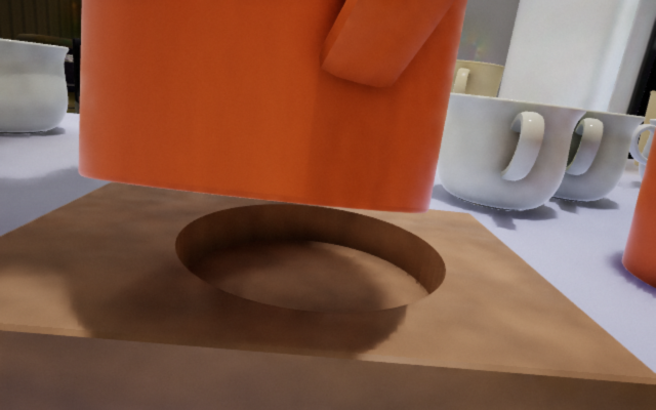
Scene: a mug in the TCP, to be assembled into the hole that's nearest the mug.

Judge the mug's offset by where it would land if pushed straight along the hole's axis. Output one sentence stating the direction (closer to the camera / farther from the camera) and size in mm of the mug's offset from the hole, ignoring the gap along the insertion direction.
The mug is 20.6 mm closer to the camera.

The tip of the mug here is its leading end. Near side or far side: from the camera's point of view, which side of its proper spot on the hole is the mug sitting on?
Near side

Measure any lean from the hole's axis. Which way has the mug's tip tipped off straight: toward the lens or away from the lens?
Toward the lens, by 14°.

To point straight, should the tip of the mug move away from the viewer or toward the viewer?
away

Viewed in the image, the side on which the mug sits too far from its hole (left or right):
Left

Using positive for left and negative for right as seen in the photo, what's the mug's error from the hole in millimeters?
+12.7 mm

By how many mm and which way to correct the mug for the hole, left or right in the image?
12.7 mm right
